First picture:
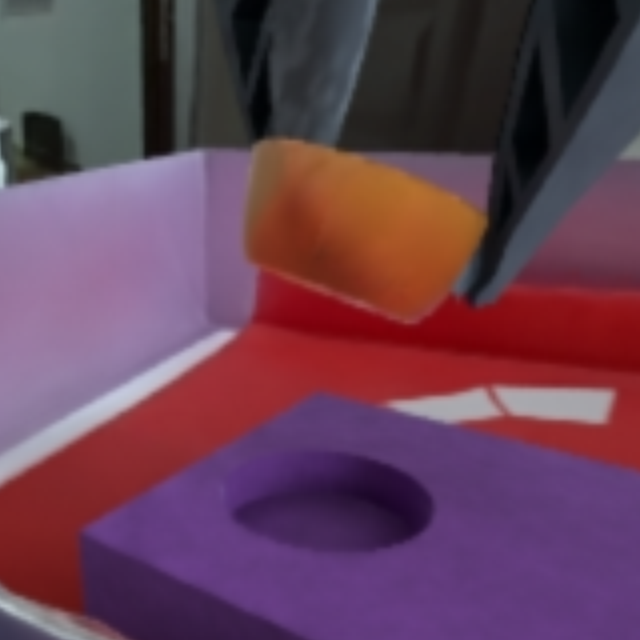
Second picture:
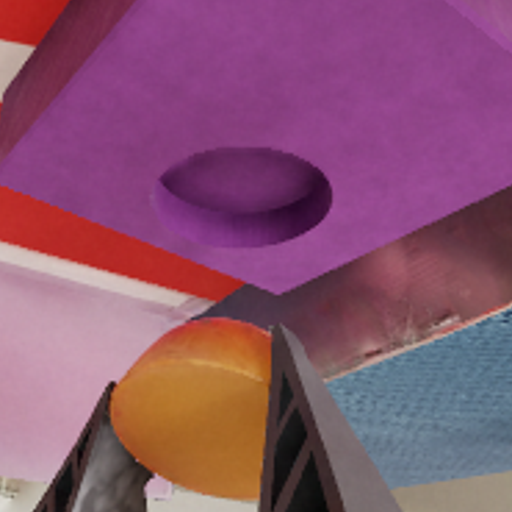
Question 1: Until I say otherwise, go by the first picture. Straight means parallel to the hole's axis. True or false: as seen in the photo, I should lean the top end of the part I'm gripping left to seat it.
True

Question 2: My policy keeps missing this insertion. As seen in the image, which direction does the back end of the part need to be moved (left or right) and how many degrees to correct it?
Left, 18 degrees

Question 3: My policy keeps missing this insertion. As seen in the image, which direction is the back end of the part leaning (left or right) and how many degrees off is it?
Right, 18 degrees

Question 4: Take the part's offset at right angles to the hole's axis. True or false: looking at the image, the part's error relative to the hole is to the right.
False

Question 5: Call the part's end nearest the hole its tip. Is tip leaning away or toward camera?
toward
